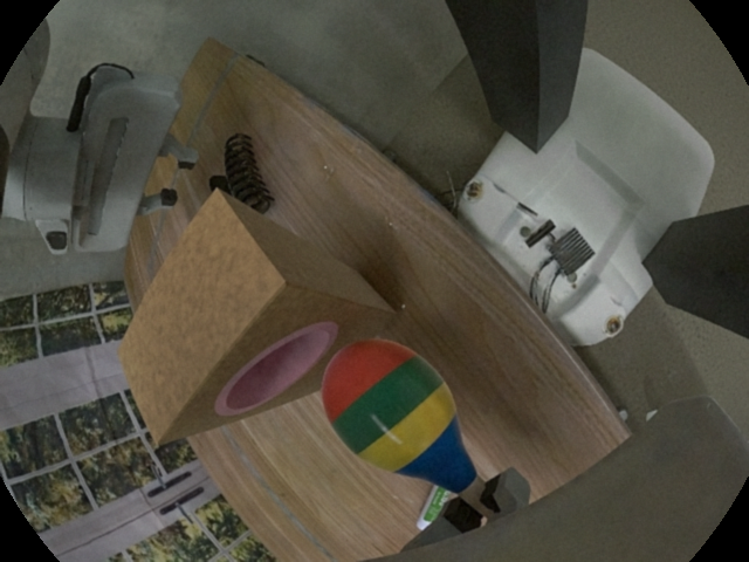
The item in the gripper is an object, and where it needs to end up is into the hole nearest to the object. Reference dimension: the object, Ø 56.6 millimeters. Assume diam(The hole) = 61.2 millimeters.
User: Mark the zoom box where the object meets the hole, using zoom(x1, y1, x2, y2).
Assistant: zoom(100, 142, 520, 562)
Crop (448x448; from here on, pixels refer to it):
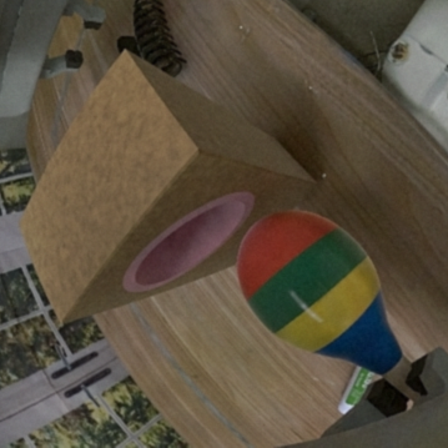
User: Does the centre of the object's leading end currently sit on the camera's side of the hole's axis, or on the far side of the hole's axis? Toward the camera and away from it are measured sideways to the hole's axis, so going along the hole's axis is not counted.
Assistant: far side
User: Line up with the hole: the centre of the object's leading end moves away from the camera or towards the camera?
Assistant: towards
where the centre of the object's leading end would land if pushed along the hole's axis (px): x=245, y=211
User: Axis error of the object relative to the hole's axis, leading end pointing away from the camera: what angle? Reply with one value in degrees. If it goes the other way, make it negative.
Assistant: 4.2
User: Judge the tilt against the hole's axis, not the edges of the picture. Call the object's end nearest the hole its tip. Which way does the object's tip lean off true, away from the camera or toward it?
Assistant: Away
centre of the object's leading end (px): x=257, y=224
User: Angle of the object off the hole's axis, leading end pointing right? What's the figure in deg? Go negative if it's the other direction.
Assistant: 0.4
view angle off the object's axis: 74.0°
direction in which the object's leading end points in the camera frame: [-0.66, -0.65, 0.37]
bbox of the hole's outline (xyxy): [135, 201, 244, 285]
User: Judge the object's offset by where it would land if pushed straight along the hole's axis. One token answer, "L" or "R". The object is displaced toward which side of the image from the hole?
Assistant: R
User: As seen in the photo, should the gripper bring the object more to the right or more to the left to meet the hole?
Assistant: It should bring it more to the left.
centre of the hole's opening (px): x=192, y=246
